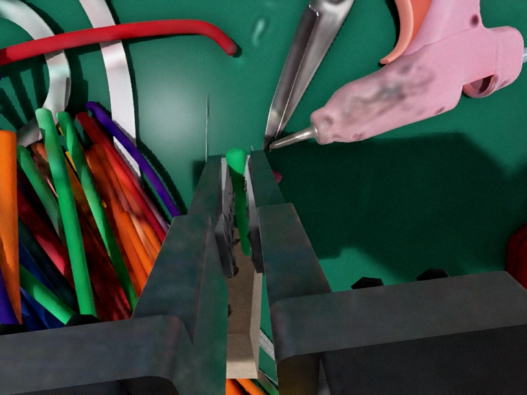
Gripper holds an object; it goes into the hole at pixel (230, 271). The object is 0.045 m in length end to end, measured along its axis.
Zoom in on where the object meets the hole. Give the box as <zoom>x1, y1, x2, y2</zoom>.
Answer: <zoom>190, 160, 330, 300</zoom>
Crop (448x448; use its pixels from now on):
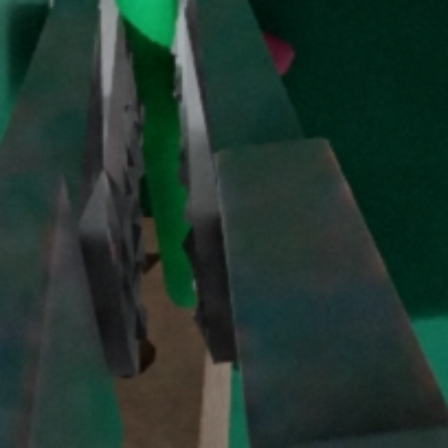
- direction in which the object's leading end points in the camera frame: [0.08, 0.83, 0.55]
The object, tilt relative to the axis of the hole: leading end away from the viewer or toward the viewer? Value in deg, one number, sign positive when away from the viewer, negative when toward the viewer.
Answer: 1
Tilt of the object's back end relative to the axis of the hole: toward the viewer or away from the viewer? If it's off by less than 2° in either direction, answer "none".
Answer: none
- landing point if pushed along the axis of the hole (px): (203, 369)
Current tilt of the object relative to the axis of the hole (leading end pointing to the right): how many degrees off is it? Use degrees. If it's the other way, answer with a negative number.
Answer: 1
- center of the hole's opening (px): (130, 357)
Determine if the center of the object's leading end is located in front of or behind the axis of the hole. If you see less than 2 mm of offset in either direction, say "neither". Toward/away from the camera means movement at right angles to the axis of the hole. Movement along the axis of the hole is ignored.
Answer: in front
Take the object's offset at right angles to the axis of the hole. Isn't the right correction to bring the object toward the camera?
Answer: No
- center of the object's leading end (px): (193, 296)
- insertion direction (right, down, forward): [0.07, 0.84, 0.53]
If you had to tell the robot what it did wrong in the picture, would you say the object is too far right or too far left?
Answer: I'd say it's too far right.
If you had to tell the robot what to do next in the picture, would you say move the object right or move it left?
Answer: I'd say move it left.
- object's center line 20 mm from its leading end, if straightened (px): (175, 168)
